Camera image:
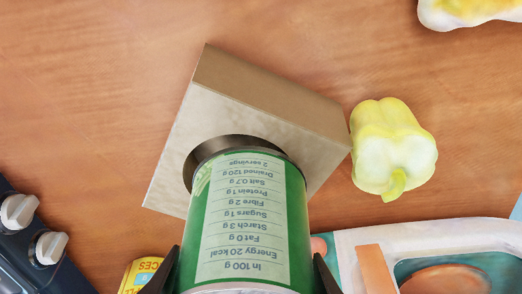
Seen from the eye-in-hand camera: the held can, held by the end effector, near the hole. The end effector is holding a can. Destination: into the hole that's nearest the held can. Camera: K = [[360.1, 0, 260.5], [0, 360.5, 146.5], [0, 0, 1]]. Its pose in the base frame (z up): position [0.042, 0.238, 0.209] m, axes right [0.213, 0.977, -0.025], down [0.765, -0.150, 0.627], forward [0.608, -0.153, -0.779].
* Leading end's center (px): (249, 186)
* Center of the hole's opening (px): (239, 179)
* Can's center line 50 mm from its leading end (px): (246, 262)
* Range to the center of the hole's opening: 22.4 cm
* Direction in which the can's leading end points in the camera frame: [0.01, -0.69, 0.72]
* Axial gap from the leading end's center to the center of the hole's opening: 5 mm
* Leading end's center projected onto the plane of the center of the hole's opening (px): (250, 180)
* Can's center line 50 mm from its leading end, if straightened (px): (244, 257)

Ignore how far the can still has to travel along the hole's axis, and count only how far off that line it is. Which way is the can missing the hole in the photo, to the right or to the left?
It's missing it to the right.

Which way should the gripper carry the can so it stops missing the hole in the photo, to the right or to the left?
It should carry it to the left.

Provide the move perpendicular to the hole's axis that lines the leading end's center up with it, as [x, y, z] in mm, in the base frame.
[-1.8, -6.3, 0.0]

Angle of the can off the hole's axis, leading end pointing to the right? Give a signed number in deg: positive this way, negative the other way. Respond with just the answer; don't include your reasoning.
-1

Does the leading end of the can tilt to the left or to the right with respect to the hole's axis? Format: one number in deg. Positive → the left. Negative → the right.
1

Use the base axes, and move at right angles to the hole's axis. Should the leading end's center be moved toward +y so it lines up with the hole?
No

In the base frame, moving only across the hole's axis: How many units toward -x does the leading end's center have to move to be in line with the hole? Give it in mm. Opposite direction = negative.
2

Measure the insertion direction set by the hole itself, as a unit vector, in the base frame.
[0.00, 0.00, -1.00]

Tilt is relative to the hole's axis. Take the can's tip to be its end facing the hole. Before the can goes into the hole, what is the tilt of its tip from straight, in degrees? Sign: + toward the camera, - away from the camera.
+5°
